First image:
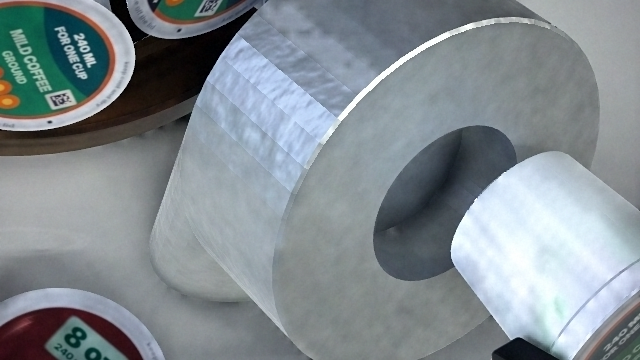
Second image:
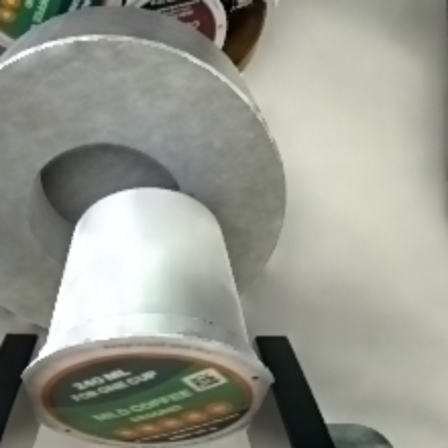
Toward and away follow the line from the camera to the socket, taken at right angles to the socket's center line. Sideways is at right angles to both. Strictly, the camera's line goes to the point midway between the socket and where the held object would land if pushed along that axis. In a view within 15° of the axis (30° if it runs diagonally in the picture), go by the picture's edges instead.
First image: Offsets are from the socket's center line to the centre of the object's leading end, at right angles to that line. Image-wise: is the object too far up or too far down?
Too far up

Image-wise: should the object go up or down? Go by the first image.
Down

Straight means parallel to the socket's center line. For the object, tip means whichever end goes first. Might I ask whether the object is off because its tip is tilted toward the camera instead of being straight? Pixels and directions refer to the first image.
Yes

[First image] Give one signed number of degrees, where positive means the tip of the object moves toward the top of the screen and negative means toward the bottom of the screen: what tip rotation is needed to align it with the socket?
-6

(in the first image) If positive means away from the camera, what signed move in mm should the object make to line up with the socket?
-7 mm

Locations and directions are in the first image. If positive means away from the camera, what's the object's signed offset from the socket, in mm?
+7 mm

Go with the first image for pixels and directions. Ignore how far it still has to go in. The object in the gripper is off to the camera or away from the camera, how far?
Away from the camera, 7 mm.
